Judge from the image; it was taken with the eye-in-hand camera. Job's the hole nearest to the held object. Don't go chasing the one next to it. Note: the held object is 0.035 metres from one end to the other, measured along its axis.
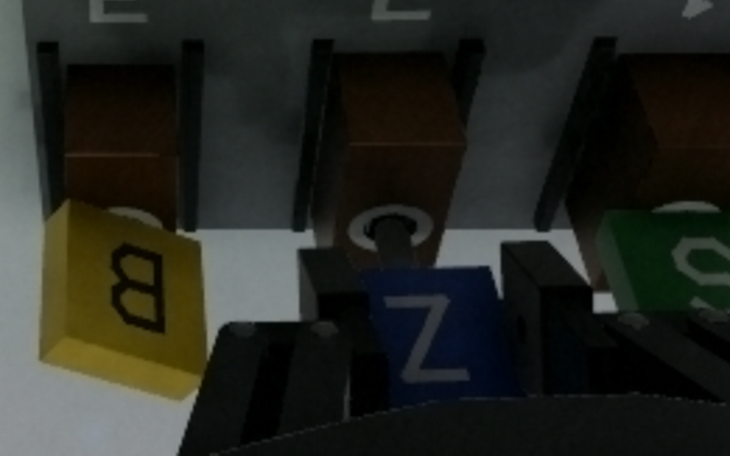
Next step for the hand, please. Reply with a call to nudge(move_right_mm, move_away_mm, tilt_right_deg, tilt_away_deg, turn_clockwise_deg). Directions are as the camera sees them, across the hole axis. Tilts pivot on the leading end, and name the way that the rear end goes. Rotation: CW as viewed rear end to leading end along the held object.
nudge(0.2, 2.1, -3, 4, 0)
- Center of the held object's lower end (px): (388, 225)
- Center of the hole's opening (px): (390, 228)
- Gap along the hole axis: 0.6 mm
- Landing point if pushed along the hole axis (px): (388, 222)
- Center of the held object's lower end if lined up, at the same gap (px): (391, 231)
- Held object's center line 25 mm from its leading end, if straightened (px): (418, 374)
